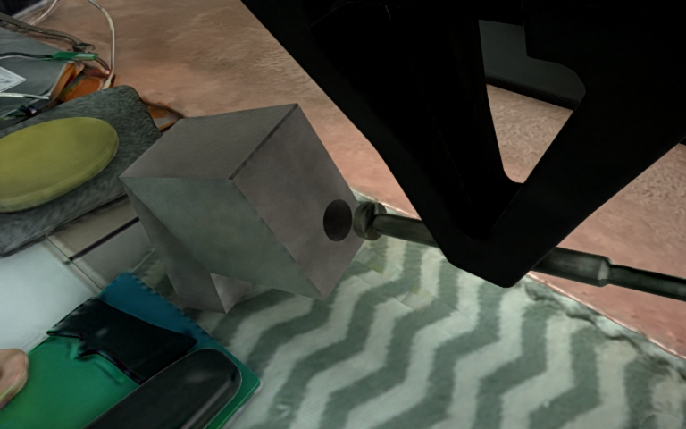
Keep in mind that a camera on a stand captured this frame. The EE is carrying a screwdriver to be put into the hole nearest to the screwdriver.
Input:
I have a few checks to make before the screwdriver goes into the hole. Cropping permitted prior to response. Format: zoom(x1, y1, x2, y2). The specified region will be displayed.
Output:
zoom(290, 110, 490, 310)
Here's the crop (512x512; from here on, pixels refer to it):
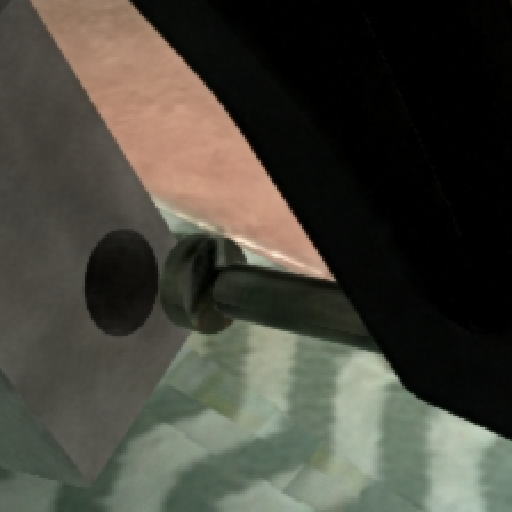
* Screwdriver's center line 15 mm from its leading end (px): x=303, y=305
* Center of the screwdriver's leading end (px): x=188, y=279
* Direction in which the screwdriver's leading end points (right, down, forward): [-0.70, -0.15, 0.70]

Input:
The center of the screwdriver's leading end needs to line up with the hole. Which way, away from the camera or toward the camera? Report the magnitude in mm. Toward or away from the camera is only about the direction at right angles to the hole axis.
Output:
2.4 mm toward

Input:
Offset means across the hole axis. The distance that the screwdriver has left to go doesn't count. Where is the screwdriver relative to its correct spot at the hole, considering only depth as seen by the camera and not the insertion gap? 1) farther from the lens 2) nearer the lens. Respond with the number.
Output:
1
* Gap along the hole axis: 6.9 mm
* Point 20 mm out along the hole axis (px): x=276, y=297
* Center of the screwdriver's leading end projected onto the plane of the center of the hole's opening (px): x=138, y=275
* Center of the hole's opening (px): x=122, y=282

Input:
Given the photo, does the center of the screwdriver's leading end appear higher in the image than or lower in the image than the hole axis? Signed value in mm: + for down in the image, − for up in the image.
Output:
-0.9

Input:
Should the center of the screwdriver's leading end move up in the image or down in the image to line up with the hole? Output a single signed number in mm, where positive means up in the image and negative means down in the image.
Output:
-0.9
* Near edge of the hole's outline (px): x=84, y=279

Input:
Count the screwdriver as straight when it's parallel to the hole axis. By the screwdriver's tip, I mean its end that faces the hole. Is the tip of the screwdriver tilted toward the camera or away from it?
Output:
away

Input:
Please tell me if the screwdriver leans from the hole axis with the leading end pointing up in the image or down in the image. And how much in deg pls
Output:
5.6 deg up

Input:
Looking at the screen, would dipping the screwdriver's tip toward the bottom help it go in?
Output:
Yes
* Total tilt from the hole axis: 6.0 deg
